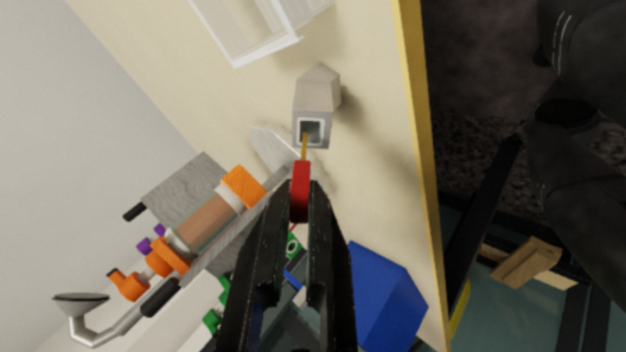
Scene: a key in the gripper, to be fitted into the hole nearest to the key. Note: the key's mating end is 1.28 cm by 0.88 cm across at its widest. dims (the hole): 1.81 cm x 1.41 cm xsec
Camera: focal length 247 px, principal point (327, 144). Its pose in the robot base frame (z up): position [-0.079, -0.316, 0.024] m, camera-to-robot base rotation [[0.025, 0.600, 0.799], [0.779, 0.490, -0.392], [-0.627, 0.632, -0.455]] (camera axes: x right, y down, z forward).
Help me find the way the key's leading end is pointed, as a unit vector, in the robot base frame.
[0.20, -0.63, -0.75]
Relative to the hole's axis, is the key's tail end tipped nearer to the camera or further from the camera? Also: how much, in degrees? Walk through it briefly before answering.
Leading end at (305, 135)
50 mm back along its center line: (300, 198)
If it were straight, that would be at (301, 195)
The difference has a component of 2.7 px further from the camera
At about 1.27 px/mm, that's 2.7 / 1.27 = 2.1 mm
Its tail end leans asin(2.1 / 50) = 2° that way, so its leading end points nearer to the camera
Final answer: further, 2°
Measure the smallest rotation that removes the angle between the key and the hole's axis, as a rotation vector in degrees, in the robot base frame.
[-1, -2, 1]
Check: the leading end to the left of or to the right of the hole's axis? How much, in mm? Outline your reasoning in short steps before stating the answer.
Leading end at (305, 135), hole at (310, 132)
Gap along the axis ≈ 0.9 mm
Pushed straight in, it lands at (305, 134)
Its miss has a component of 4.8 px to the left
Scale that way ≈ 1.52 px/mm
Offset = 4.8 / 1.52 = 3.2 mm
Final answer: left, 3.2 mm
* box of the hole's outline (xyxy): [299, 120, 322, 143]
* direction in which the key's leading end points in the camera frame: [-0.01, -0.66, 0.75]
